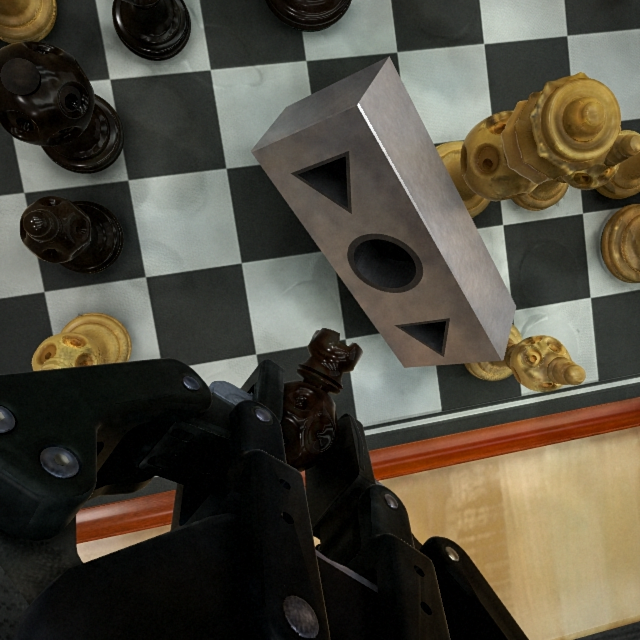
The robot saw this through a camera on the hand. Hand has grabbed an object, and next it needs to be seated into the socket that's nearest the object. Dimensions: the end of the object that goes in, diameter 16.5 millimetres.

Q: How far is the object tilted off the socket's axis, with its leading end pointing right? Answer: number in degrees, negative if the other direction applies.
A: 2
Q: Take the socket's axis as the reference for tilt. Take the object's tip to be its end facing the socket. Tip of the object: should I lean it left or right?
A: Left.
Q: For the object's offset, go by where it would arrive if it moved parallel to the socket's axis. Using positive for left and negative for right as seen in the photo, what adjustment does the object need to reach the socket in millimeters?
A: -2.6 mm
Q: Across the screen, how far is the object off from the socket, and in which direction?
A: 2.6 mm to the left
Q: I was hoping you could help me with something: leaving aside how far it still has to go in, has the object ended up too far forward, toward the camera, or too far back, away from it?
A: back
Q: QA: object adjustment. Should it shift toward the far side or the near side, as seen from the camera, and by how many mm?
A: Near side, 5.3 mm
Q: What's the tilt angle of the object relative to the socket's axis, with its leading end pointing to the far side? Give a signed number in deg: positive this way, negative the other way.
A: -19
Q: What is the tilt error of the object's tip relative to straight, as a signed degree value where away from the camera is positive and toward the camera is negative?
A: -19°
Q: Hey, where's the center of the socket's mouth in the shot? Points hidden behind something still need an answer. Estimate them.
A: [384, 264]
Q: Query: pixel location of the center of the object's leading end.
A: [340, 339]
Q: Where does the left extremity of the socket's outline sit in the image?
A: [354, 250]
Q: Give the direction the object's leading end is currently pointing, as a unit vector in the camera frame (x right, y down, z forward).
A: [0.45, -0.85, 0.28]
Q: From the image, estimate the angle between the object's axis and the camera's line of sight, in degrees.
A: 75°
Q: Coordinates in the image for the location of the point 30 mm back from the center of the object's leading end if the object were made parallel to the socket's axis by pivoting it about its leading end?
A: [303, 418]
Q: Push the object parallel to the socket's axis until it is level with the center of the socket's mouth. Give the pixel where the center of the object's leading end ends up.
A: [372, 270]
